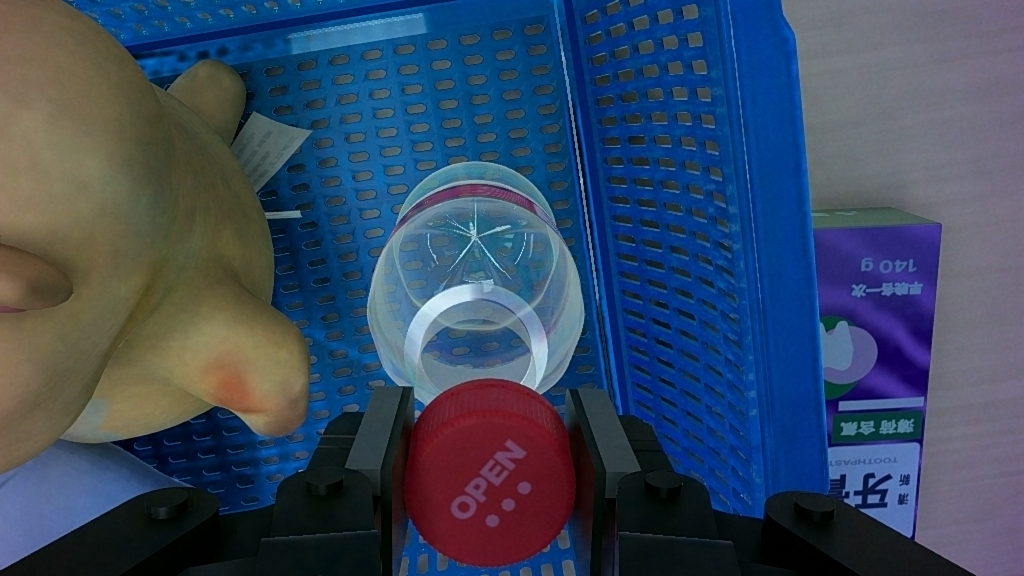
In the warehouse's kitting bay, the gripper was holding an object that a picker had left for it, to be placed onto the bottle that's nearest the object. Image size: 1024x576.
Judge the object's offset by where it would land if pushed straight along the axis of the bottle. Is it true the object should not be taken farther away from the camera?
Yes
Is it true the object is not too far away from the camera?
No
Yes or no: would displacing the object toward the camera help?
Yes
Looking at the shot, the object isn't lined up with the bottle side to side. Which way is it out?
Right
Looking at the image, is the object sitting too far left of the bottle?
No
